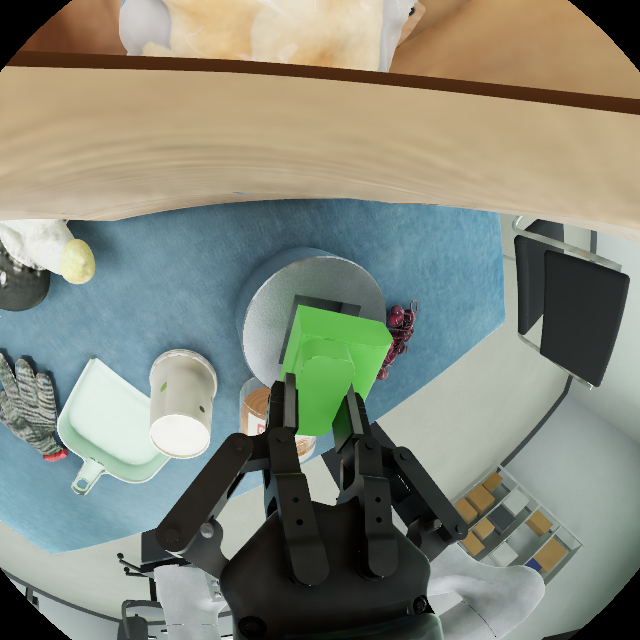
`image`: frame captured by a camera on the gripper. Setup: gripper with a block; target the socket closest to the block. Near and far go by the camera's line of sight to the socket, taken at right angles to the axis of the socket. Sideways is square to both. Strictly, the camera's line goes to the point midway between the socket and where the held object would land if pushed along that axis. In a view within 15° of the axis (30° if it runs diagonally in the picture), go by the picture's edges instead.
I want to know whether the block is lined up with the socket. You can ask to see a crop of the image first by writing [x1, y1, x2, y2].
[250, 230, 430, 410]
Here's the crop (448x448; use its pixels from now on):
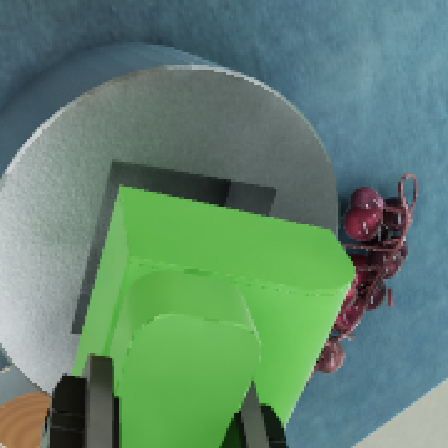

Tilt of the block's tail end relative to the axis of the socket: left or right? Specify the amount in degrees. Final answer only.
13.5° left

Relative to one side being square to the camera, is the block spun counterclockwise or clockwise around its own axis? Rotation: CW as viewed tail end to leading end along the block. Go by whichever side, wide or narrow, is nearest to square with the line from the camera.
clockwise

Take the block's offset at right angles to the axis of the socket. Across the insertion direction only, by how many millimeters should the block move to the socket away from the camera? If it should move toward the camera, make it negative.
+10.4 mm

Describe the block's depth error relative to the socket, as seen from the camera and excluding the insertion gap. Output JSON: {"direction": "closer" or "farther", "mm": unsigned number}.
{"direction": "closer", "mm": 10.4}

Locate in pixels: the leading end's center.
(198, 302)

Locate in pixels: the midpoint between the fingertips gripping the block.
(162, 413)

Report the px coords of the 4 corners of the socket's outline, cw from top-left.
(112, 159), (277, 188), (227, 342), (70, 333)

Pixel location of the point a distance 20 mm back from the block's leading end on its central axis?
(209, 342)

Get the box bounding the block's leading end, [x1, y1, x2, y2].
[72, 184, 330, 395]

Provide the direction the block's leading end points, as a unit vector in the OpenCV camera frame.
[-0.12, -0.44, 0.89]

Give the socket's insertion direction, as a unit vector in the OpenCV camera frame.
[-0.36, -0.36, 0.86]

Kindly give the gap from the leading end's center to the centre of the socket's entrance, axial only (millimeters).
41.0

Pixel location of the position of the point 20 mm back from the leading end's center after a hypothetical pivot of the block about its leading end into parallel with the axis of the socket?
(227, 336)

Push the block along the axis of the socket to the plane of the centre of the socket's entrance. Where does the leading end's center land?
(151, 247)
